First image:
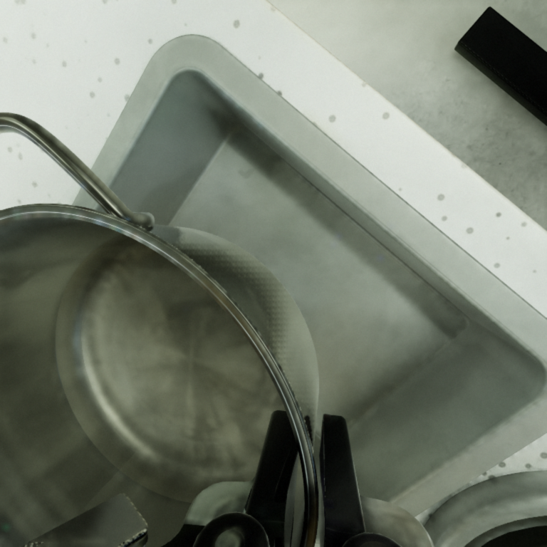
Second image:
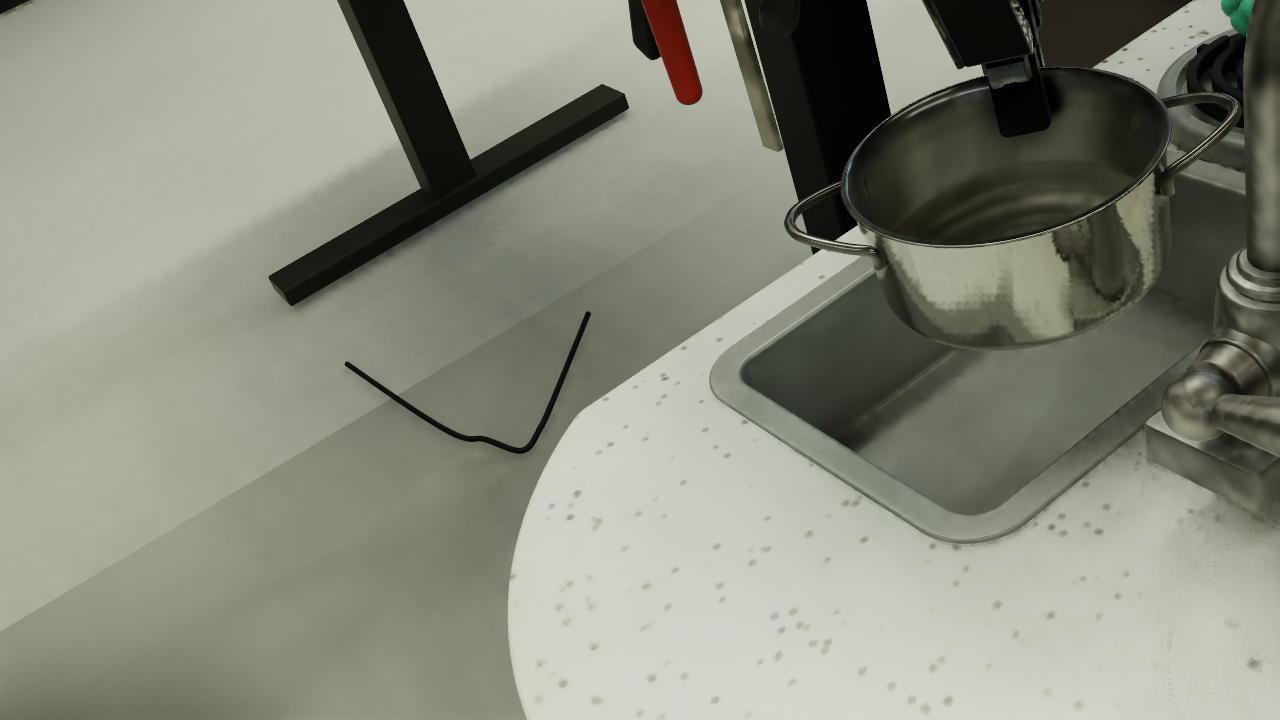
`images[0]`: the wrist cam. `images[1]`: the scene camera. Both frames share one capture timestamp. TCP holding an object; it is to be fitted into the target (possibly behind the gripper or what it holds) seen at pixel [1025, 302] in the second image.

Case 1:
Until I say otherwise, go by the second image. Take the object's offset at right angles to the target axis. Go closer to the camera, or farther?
Farther.

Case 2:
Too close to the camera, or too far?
Too close.

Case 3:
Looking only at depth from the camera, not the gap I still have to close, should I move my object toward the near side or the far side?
Toward the far side.

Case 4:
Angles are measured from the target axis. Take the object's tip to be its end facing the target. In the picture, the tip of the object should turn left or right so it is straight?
left

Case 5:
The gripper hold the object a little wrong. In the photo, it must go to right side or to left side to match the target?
Left side
